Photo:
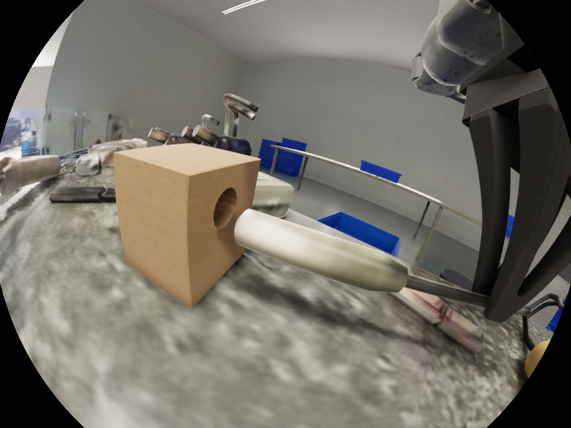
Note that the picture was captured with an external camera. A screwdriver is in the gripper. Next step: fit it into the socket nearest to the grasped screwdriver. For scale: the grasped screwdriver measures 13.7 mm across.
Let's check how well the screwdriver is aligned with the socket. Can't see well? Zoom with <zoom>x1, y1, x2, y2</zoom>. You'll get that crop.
<zoom>190, 120, 400, 330</zoom>
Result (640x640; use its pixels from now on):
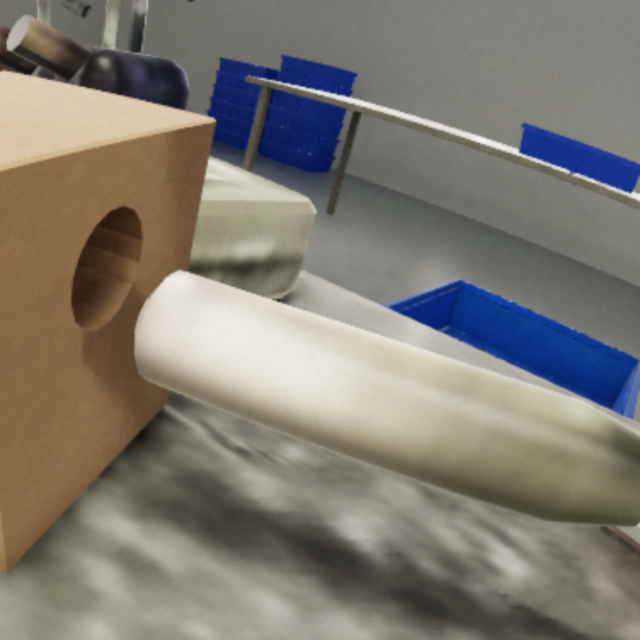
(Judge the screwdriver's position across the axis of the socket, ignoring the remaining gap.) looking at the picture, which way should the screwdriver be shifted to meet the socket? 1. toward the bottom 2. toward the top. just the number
2
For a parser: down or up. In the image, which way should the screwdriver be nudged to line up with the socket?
up
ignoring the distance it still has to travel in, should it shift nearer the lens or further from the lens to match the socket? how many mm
further from the lens, 1 mm
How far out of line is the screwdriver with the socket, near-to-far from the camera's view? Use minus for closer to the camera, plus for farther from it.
-1 mm
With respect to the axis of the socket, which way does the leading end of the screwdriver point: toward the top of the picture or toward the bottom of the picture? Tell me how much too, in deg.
0°
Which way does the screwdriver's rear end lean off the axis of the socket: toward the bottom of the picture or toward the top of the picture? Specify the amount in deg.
0°
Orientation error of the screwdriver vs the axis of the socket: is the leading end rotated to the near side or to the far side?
far side
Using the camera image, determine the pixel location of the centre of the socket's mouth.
(109, 269)
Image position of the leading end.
(152, 320)
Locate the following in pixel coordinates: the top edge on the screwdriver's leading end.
(169, 272)
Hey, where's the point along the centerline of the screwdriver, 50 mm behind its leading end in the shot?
(560, 459)
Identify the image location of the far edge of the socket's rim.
(134, 280)
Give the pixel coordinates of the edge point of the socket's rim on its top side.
(133, 208)
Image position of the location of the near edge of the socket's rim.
(79, 256)
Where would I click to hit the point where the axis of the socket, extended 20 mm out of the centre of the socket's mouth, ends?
(252, 321)
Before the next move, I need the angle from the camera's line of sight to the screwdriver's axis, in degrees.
65°
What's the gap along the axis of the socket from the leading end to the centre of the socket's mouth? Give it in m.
0.008 m
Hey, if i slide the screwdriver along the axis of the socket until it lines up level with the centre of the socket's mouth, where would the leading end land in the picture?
(95, 298)
